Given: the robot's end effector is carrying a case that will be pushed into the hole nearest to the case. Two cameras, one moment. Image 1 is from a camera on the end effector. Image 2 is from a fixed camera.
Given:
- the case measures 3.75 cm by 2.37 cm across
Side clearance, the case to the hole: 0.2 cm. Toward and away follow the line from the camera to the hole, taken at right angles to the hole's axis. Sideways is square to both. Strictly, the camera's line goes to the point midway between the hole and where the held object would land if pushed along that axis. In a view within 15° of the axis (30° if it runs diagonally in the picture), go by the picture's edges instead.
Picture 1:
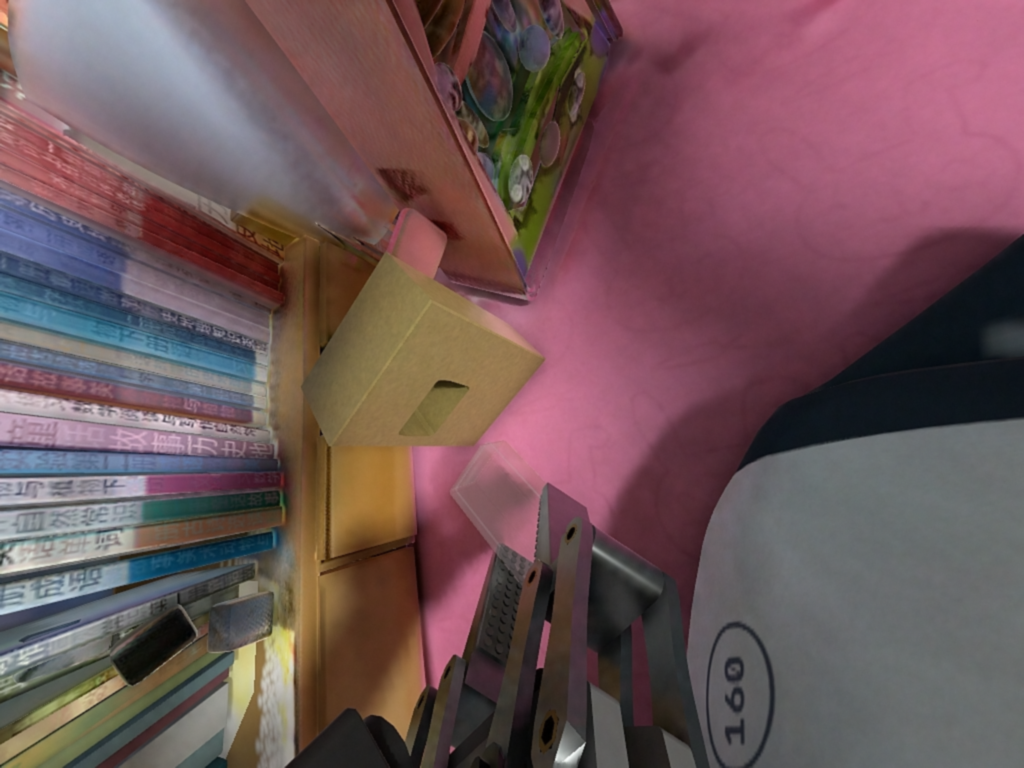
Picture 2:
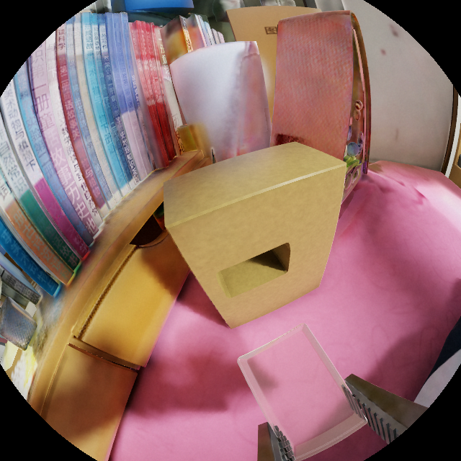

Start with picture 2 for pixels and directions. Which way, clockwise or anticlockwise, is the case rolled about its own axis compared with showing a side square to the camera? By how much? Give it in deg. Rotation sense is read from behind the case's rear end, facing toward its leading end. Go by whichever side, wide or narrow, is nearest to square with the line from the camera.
Anticlockwise, 1°
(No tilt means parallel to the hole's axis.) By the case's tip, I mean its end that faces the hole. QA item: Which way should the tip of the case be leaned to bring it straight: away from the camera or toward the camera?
The tip should be leaned 4° away from the camera.
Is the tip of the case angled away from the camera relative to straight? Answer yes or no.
no
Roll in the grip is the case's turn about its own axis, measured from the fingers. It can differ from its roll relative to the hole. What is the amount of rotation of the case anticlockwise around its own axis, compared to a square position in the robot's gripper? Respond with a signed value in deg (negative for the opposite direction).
1
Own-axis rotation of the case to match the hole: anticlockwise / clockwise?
Clockwise
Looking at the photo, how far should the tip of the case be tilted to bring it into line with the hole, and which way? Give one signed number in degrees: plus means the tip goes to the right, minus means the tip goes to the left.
3°
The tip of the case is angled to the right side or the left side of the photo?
It is angled to the left side.
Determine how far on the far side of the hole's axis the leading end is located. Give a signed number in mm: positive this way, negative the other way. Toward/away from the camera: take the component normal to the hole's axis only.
13.8
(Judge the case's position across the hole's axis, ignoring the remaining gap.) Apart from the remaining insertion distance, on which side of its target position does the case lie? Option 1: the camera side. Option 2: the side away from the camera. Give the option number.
2
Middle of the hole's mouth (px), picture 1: [435, 410]
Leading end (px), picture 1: [476, 463]
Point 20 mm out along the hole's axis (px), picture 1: [453, 435]
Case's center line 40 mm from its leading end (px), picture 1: [524, 520]
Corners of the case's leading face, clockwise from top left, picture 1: [480, 441], [504, 437], [472, 482], [446, 491]
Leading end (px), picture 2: [271, 342]
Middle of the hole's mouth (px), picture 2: [256, 273]
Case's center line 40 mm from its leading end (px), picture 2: [309, 406]
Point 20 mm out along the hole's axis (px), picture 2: [273, 303]
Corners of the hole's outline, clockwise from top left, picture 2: [213, 273], [290, 240], [289, 271], [226, 299]
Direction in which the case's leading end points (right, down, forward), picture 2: [-0.38, -0.60, 0.70]
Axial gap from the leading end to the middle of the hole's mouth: 33.8 mm
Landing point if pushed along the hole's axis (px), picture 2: [247, 292]
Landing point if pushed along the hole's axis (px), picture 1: [445, 421]
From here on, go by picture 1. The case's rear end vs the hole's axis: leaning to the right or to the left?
Right
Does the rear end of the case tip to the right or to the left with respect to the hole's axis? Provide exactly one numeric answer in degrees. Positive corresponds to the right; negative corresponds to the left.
4
